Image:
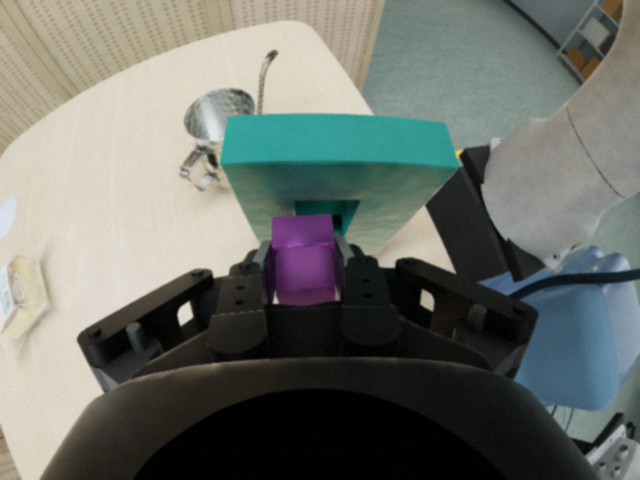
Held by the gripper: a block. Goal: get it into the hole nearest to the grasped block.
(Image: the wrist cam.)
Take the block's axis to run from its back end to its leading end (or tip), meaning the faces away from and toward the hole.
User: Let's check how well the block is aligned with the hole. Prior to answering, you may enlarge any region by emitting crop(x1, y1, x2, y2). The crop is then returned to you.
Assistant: crop(210, 150, 420, 360)
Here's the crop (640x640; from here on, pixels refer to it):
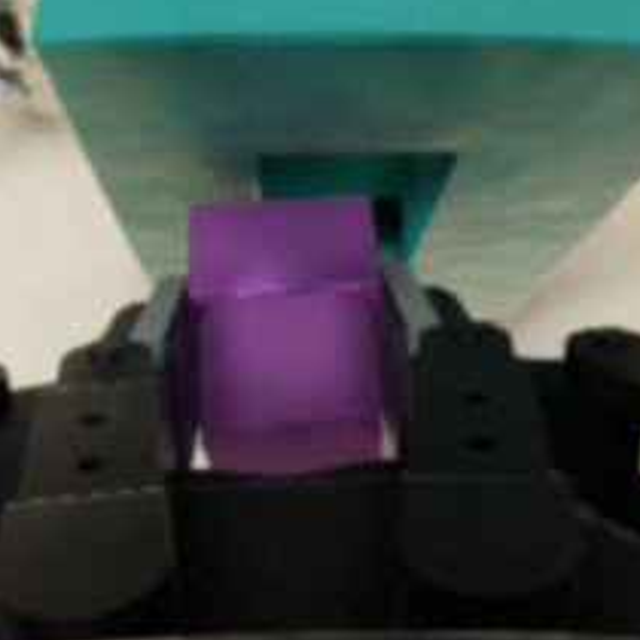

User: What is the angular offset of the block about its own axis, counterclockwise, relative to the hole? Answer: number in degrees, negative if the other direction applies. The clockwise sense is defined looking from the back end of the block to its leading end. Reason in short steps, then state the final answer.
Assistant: Across its leading end, its midline runs from (209, 298) to (362, 289)
Matched to the hole, that would run from (209, 297) to (362, 291)
So it's rolled about 2° counterclockwise
Answer: +2

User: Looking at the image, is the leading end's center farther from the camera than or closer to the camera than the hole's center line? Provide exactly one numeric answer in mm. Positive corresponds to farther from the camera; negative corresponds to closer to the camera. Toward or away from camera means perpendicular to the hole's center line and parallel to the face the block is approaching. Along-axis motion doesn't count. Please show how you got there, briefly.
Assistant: Leading end at (286, 294), hole at (343, 223)
Gap along the axis ≈ 15.4 mm
Pushed straight in, it lands at (284, 221)
Its miss has a component of 4.6 px closer to the camera
Scale that way ≈ 1.73 px/mm
Offset = 4.6 / 1.73 = 2.7 mm
Answer: -2.7

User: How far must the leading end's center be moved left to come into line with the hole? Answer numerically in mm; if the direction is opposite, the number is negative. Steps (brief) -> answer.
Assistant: Leading end at (286, 294), hole at (343, 223)
Gap along the axis ≈ 15.4 mm
Pushed straight in, it lands at (284, 221)
Its miss has a component of 59.1 px left
Scale that way ≈ 4.89 px/mm
Offset = 59.1 / 4.89 = 12.1 mm
Answer: -12.1

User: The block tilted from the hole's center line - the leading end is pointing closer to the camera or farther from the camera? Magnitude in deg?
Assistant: 14° farther

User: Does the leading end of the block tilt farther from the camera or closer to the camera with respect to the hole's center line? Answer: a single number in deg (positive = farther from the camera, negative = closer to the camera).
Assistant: +14

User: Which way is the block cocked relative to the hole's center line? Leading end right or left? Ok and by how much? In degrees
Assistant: 2° left

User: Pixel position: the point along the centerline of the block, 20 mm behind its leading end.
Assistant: (290, 386)

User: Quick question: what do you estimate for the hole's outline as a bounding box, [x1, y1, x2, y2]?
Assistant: [252, 152, 460, 274]

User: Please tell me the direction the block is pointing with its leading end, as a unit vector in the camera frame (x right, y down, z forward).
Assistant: [-0.07, -0.85, 0.52]

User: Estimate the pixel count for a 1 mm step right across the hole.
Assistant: 4.8

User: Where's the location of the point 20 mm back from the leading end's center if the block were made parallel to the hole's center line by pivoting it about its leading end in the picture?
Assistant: (288, 394)
